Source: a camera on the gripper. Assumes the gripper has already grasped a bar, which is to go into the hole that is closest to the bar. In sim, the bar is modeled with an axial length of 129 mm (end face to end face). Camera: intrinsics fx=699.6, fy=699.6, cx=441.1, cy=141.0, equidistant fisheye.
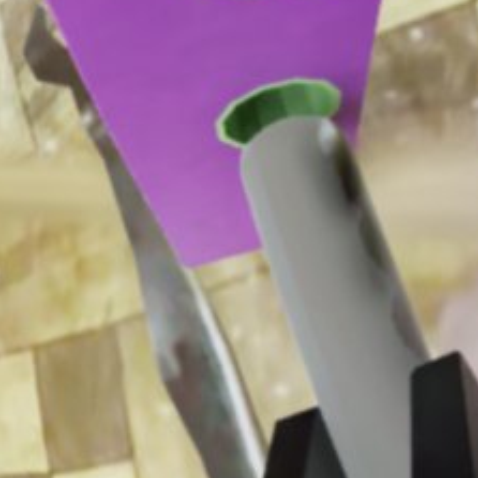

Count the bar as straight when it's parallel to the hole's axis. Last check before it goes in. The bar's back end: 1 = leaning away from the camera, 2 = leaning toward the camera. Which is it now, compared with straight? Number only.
1
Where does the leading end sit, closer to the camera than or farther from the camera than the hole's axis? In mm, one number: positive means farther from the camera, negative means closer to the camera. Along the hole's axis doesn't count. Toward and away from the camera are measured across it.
-0.4
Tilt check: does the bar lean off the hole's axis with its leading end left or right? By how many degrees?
1° left
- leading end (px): [284, 125]
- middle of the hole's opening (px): [279, 115]
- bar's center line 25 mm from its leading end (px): [329, 260]
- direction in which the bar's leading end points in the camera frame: [-0.36, -0.89, 0.28]
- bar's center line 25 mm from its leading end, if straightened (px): [326, 258]
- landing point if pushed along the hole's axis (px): [280, 113]
